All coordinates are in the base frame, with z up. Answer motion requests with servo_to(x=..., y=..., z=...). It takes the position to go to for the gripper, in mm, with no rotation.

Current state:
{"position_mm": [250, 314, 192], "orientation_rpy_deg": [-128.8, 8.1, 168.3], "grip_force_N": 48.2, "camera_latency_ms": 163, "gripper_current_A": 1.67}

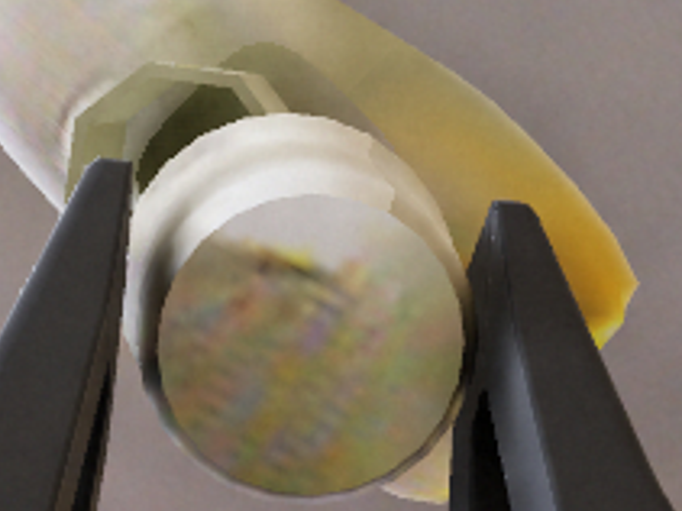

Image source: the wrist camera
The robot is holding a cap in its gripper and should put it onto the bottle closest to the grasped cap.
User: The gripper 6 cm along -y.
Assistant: servo_to(x=250, y=254, z=192)
